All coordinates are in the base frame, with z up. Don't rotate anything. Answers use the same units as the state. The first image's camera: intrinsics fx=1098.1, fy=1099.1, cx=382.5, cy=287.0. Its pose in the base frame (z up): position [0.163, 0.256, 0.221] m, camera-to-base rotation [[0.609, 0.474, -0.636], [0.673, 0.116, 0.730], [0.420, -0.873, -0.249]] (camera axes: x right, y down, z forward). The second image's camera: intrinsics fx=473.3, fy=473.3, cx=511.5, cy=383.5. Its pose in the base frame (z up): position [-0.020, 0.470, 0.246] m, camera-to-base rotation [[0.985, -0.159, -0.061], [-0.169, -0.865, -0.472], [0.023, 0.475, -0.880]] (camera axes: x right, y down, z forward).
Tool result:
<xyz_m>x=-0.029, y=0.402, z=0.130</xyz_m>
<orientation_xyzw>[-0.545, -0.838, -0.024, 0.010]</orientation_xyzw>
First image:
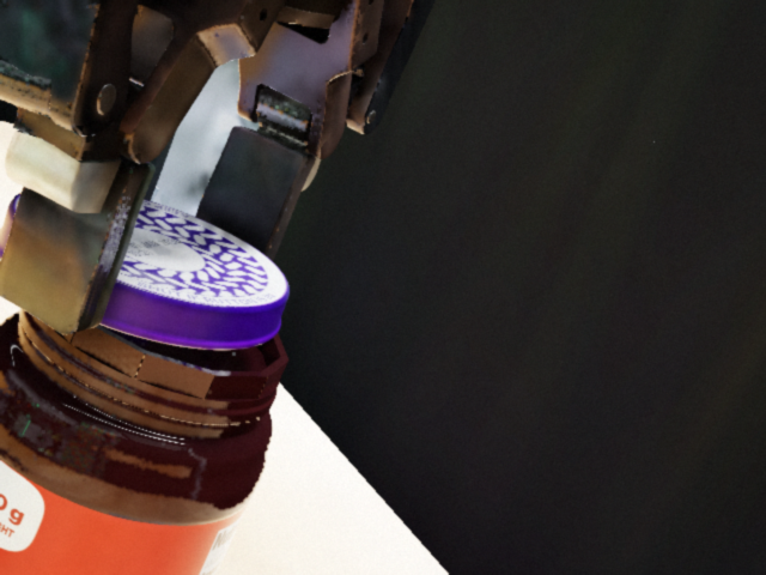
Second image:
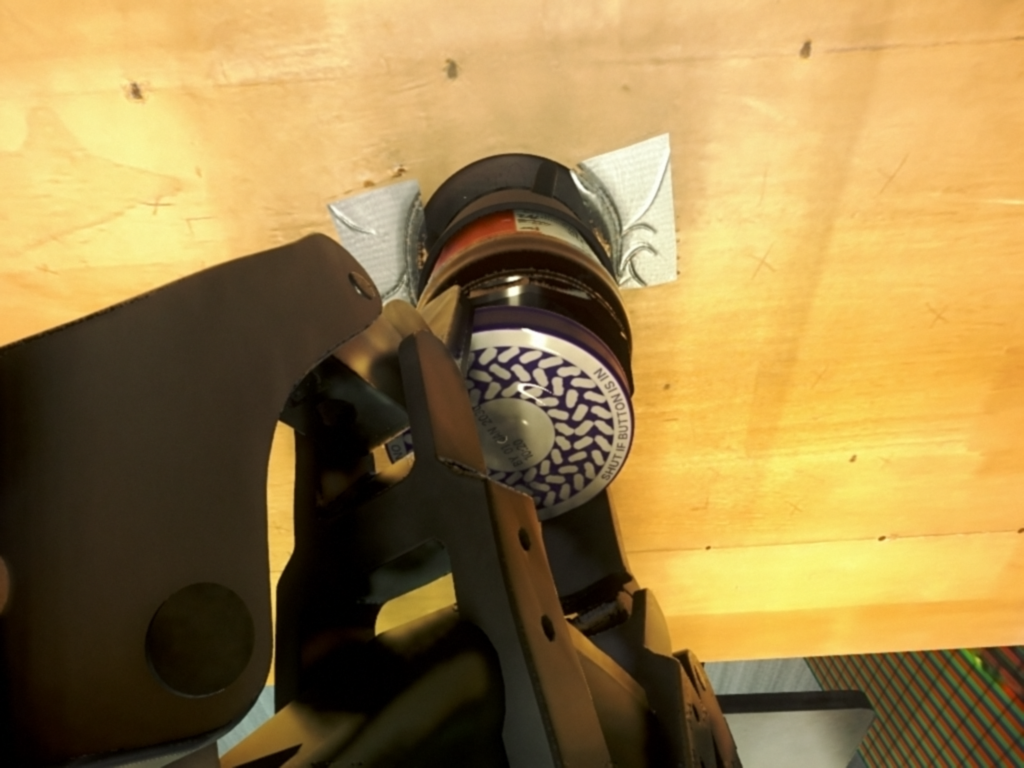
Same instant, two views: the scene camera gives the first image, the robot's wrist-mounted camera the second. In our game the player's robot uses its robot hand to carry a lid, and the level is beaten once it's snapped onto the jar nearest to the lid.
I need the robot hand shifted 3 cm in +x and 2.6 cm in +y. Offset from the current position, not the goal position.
x=0.030, y=0.026, z=0.000
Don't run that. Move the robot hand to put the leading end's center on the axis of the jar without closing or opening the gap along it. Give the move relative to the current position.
x=0.006, y=0.005, z=0.000
